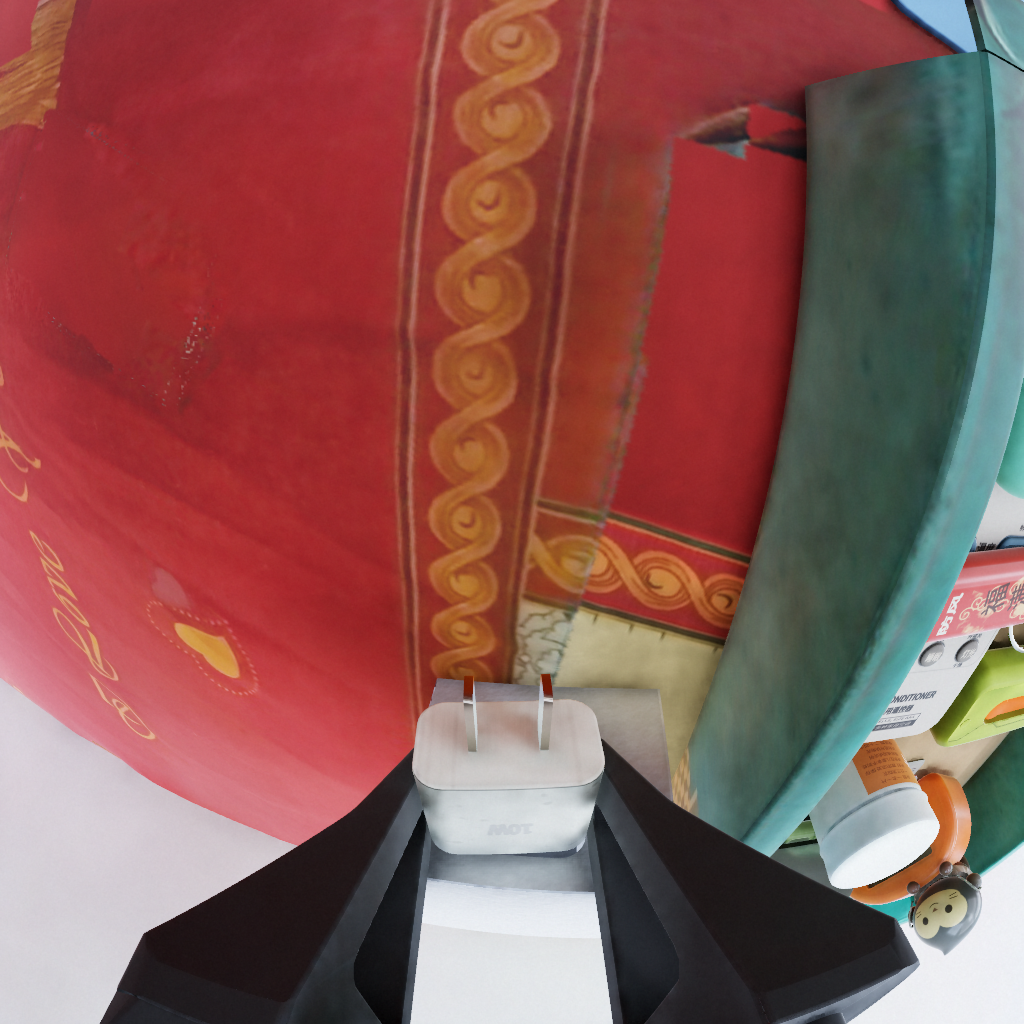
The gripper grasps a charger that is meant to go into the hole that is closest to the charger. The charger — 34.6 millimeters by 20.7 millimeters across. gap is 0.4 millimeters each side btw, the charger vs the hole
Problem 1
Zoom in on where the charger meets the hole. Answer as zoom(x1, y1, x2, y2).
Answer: zoom(350, 670, 660, 980)
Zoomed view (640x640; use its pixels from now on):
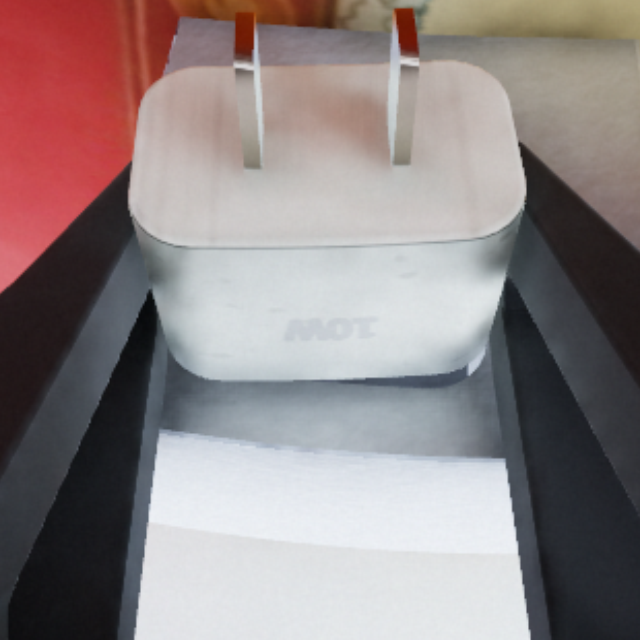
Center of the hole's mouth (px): x=329, y=297
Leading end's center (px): x=327, y=301
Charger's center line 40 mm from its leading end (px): x=325, y=80
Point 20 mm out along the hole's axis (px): x=324, y=210
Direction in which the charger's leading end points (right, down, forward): [0.00, 0.88, 0.47]
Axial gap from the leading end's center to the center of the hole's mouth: 2.0 mm
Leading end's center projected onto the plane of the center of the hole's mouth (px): x=327, y=309
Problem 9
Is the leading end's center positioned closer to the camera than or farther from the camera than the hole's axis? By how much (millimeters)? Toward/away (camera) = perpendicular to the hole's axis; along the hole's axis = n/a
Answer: Closer, 1.5 mm
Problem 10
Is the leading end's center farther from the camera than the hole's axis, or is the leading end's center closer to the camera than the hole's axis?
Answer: Closer
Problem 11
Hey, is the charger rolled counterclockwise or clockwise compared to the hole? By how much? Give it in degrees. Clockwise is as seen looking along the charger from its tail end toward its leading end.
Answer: Counterclockwise, 8°
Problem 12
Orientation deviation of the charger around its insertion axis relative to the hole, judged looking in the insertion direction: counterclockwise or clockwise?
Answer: counterclockwise
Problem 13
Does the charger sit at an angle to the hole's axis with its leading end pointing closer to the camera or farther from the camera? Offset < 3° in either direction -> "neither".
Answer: neither
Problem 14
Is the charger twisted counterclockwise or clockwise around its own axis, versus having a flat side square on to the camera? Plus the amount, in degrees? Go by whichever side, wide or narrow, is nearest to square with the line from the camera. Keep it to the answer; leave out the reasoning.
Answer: Counterclockwise, 2°
